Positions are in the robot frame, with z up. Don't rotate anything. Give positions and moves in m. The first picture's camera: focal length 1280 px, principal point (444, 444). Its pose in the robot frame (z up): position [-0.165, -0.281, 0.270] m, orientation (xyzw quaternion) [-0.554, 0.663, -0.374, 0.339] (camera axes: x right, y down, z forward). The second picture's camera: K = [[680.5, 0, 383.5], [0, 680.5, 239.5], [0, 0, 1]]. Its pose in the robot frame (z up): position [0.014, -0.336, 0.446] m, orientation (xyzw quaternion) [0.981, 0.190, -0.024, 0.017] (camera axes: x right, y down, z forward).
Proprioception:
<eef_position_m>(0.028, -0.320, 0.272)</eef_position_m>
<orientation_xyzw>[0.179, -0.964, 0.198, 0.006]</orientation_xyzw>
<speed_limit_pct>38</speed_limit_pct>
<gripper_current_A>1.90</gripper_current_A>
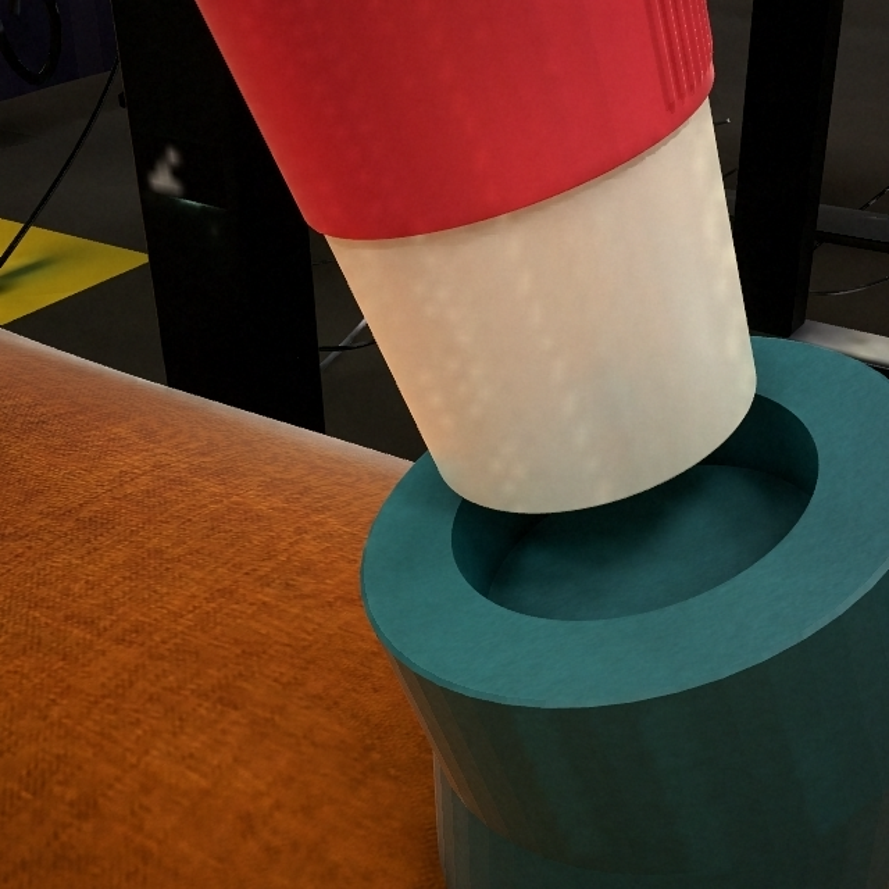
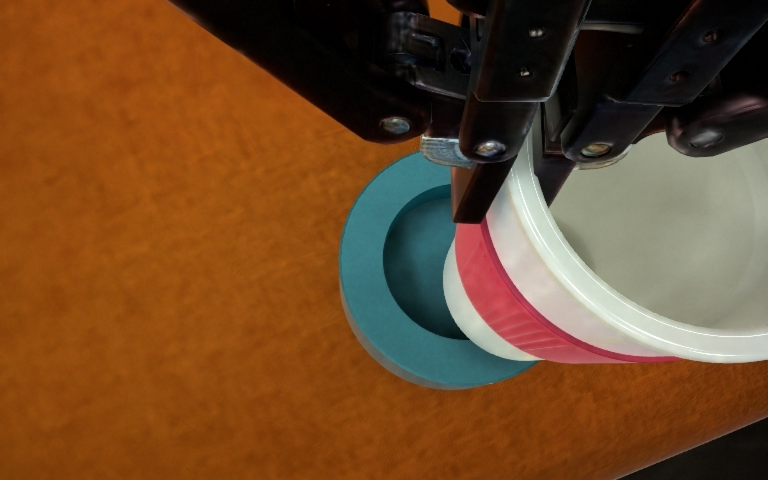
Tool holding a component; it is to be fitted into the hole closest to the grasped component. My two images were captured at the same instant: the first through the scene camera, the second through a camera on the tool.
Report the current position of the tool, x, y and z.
(0.028, -0.320, 0.272)

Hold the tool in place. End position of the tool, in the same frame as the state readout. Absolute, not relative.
(0.028, -0.320, 0.272)

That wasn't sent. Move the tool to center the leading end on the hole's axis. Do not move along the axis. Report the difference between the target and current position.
(-0.027, 0.001, 0.000)
